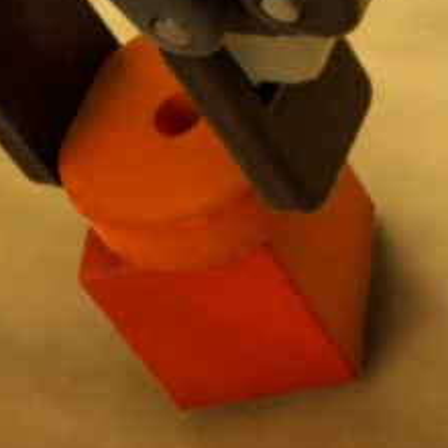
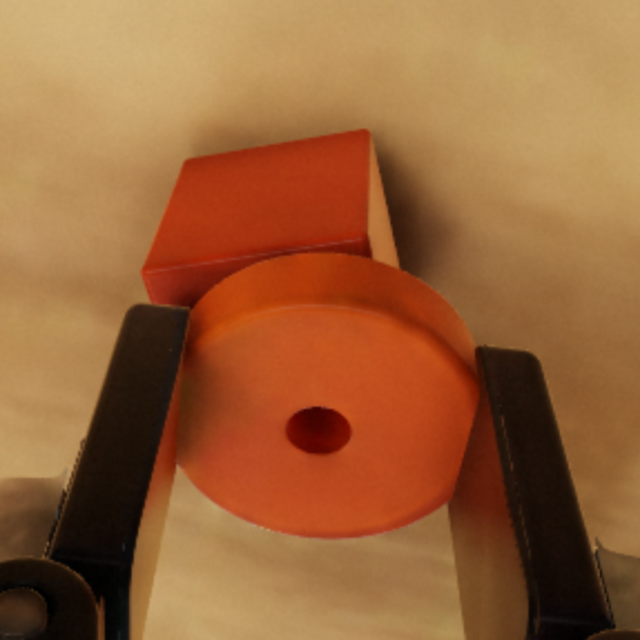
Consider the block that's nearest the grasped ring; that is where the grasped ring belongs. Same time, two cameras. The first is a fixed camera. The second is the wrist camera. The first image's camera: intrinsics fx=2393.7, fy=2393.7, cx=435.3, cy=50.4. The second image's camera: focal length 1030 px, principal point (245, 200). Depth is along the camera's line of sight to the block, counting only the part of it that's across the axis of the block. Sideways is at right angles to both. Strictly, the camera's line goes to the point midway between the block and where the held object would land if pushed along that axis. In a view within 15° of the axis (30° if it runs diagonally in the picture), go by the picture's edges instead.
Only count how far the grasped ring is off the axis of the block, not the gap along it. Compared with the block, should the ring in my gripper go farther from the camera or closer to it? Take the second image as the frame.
It should go farther from the camera.

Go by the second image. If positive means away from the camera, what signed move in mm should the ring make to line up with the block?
+0.7 mm

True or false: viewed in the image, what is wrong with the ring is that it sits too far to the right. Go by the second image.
True

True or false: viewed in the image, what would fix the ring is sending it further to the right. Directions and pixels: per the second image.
False

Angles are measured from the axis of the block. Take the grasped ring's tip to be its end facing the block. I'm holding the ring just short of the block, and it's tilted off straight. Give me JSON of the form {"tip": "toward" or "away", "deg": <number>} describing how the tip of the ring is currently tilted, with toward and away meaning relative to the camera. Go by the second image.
{"tip": "toward", "deg": 4}

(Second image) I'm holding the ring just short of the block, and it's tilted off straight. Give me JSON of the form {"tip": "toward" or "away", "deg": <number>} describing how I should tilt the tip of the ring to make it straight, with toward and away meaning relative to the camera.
{"tip": "away", "deg": 4}

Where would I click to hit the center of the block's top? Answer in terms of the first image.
(184, 167)

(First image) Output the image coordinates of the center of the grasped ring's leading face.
(213, 157)

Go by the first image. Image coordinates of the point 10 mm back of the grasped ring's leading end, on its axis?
(181, 114)

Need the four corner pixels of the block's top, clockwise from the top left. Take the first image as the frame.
(109, 99), (290, 59), (266, 242), (72, 281)

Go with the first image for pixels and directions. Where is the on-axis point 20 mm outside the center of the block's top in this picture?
(119, 72)

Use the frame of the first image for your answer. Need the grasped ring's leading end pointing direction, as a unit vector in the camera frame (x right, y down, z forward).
[0.36, 0.60, 0.72]

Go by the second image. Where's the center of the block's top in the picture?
(281, 365)

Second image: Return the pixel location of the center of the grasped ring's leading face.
(324, 374)

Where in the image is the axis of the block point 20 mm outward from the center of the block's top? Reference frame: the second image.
(267, 477)

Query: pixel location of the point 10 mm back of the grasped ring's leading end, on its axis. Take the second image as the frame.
(322, 432)

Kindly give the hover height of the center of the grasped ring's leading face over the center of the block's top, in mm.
1.8

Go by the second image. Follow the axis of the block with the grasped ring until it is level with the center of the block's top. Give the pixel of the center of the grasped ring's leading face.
(325, 365)

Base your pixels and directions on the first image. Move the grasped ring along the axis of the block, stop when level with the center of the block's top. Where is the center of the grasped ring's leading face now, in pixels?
(219, 165)

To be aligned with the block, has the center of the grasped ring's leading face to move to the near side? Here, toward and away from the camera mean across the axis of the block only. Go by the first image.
no

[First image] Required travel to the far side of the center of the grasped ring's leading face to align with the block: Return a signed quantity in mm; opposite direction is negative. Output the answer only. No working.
3.6
